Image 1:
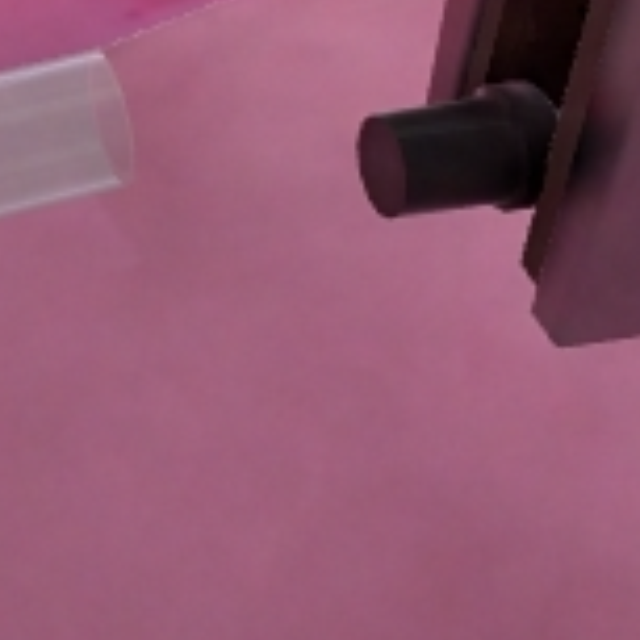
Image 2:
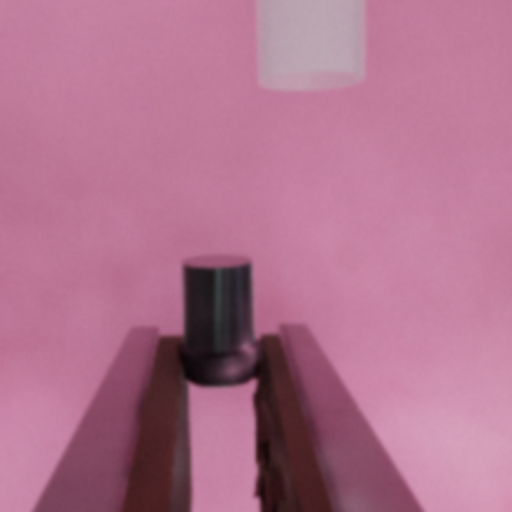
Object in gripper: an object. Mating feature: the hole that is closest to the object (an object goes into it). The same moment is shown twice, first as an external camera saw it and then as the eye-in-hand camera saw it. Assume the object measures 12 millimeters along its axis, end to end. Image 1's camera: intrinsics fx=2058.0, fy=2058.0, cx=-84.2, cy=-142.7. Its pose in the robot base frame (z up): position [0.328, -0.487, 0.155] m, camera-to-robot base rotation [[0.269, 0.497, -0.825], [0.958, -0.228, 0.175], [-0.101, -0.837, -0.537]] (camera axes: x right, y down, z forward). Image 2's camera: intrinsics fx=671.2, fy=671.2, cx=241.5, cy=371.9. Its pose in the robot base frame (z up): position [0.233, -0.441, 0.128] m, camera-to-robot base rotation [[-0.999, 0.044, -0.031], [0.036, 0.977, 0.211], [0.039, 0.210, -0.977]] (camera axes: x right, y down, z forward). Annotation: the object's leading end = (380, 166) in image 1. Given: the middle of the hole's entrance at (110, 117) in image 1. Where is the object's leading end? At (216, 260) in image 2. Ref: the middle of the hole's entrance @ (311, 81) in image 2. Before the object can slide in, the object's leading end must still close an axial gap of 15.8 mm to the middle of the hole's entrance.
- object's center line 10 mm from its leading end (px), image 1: (515, 145)
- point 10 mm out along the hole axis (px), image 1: (245, 84)
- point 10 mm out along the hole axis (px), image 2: (312, 196)
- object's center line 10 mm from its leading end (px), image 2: (220, 358)
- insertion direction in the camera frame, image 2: [-0.04, -0.97, -0.24]
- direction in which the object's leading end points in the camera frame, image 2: [-0.02, -0.94, -0.34]
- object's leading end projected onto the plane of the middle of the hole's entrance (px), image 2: (209, 87)
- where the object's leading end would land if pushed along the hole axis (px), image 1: (159, 223)

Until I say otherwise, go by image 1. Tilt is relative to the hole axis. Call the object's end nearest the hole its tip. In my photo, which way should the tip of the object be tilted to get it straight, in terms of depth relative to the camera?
Away from the camera

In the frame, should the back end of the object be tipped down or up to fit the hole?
up

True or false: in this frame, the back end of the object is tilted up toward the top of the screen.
False

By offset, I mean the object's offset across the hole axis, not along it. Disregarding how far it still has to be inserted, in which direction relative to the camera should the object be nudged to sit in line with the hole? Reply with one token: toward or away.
away

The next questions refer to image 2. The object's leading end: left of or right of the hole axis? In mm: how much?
9.3 mm left

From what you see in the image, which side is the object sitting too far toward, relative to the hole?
The left

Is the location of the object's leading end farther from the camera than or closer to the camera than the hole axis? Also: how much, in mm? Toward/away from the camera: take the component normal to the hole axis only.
1.1 mm farther
